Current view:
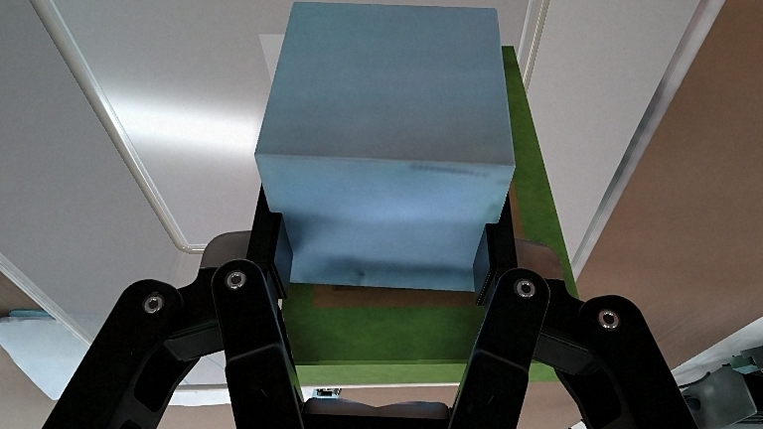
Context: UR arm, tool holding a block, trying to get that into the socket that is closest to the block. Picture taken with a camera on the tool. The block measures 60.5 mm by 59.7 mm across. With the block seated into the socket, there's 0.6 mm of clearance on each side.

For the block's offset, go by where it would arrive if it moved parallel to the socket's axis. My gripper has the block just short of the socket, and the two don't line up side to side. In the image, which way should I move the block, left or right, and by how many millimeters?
Right, 11.6 mm
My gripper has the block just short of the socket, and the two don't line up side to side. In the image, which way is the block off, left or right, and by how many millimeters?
Left, 11.6 mm
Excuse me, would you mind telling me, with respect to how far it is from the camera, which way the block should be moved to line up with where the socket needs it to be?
Farther from the camera
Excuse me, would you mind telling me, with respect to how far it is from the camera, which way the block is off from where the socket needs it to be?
Too near the camera
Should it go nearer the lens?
No
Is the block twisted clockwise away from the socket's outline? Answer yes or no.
Yes
